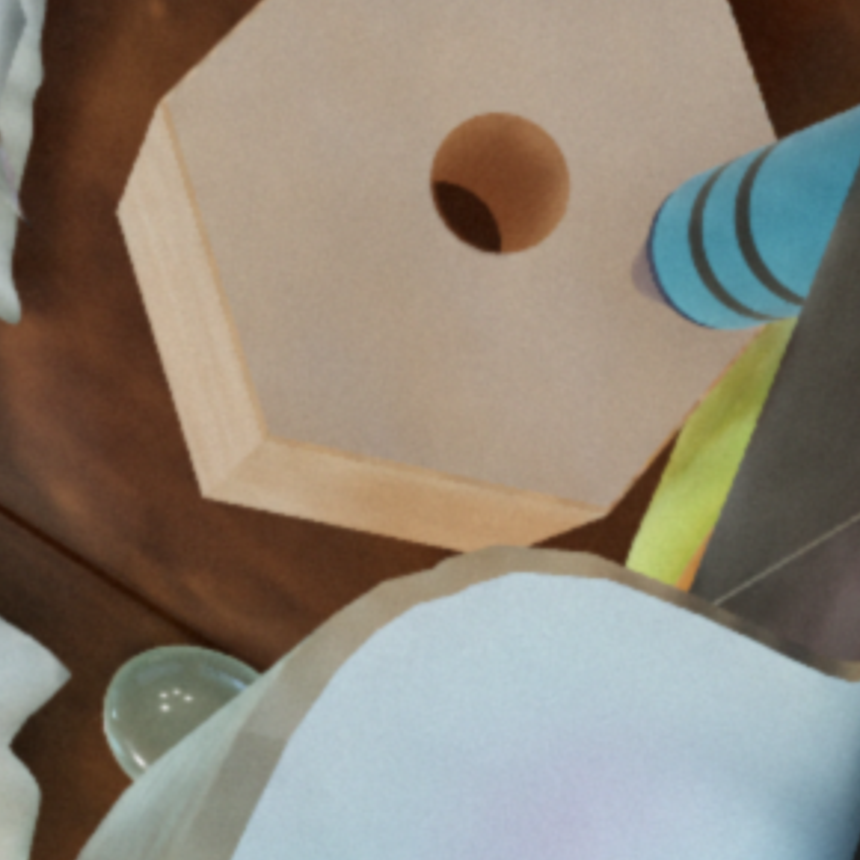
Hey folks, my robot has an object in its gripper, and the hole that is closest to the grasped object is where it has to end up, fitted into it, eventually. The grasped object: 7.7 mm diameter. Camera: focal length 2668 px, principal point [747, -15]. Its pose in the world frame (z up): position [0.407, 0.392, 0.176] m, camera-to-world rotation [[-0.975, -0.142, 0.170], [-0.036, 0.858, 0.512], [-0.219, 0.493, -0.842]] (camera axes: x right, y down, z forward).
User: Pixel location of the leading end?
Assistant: [653, 273]

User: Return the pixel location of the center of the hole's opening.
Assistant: [500, 182]

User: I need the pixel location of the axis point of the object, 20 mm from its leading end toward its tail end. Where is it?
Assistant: [782, 231]

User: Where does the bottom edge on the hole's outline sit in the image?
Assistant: [498, 254]

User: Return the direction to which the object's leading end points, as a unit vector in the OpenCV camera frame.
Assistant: [-0.32, 0.20, 0.93]

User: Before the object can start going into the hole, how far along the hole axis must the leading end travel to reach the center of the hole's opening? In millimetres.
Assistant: 27.6 mm

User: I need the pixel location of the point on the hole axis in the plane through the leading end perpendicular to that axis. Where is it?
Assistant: [610, 73]

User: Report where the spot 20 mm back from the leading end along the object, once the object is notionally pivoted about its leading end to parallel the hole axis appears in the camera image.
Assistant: [769, 194]

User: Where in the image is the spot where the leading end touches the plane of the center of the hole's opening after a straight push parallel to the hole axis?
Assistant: [536, 353]

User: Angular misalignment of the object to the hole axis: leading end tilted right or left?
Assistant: Left

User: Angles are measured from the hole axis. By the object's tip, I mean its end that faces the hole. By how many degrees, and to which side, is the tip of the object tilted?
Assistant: 2° to the left

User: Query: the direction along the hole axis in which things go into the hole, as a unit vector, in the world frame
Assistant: [0.40, 0.72, -0.57]

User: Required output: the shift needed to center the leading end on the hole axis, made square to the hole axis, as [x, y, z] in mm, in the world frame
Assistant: [4.2, -7.6, -6.5]

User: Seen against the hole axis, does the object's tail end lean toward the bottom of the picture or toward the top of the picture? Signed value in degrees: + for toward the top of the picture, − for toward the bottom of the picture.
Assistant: -5

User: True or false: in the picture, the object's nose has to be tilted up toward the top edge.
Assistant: False

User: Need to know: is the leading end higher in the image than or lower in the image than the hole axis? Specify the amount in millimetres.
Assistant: Lower, 10.5 mm

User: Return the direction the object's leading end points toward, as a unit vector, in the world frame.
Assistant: [0.44, 0.65, -0.61]
